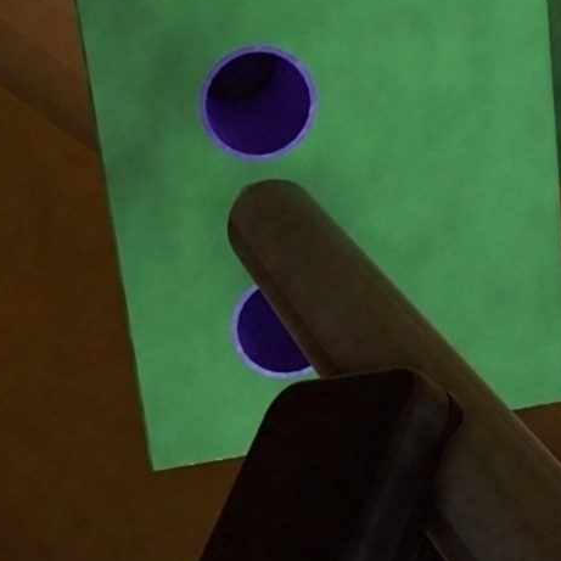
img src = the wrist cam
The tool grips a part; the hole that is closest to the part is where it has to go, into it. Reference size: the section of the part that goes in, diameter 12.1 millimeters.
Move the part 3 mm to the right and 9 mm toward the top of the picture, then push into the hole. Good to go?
No. Tilt the part's rear end 8° to the left and 3° toward the top of the picture, pivoting on its leading end. Then make that move, and guide it straight in.
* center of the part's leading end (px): (249, 194)
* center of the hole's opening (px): (258, 103)
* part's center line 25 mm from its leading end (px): (302, 260)
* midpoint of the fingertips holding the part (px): (429, 426)
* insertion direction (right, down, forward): [-0.12, -0.27, 0.96]
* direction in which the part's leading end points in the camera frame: [-0.26, -0.31, 0.92]
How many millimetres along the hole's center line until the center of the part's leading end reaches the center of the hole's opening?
Unclear from nearly end-on: probably 5 to 26 mm. A look from the side would settle it.
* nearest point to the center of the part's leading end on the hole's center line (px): (272, 129)
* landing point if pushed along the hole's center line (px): (237, 164)
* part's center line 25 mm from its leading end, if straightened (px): (273, 252)
